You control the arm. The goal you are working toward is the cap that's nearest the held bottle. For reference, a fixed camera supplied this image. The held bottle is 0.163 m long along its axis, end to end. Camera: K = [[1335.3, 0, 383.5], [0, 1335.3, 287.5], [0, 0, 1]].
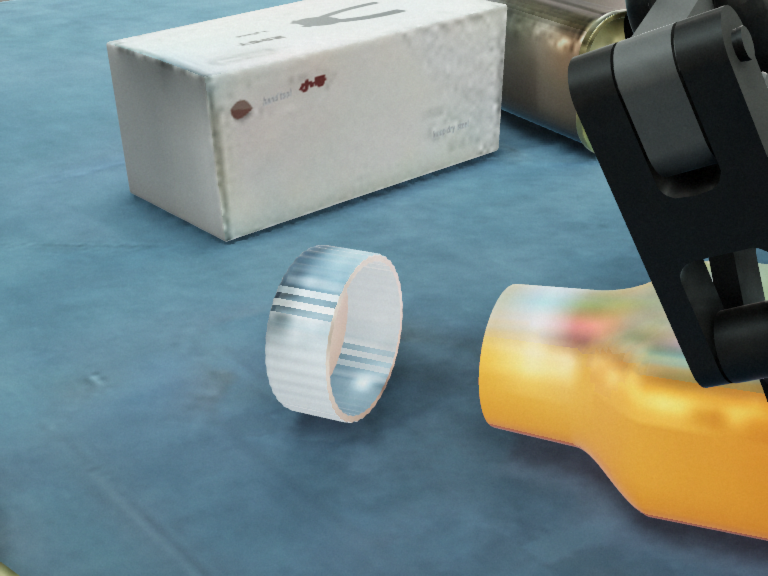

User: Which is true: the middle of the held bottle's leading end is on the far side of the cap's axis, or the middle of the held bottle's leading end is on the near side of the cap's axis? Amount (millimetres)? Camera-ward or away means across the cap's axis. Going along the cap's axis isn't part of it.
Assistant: 3 mm to the far side
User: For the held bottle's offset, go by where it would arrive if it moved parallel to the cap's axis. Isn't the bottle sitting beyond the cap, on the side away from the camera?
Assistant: Yes
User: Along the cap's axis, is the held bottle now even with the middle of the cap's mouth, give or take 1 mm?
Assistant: no
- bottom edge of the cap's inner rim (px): [351, 416]
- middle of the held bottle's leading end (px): [507, 355]
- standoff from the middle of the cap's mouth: 34 mm
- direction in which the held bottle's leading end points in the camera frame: [-0.89, -0.12, 0.43]
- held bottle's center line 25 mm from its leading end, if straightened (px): [613, 376]
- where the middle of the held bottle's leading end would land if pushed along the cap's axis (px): [373, 330]
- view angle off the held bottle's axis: 70 degrees
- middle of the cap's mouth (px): [366, 338]
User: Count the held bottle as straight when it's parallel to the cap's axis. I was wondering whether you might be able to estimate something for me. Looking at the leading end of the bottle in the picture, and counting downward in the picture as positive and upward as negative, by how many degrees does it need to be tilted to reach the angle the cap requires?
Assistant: -2°
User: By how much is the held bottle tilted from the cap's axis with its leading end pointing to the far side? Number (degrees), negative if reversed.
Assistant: 1
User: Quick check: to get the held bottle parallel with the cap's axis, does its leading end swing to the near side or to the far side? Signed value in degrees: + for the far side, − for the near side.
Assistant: -1
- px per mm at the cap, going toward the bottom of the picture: 4.2
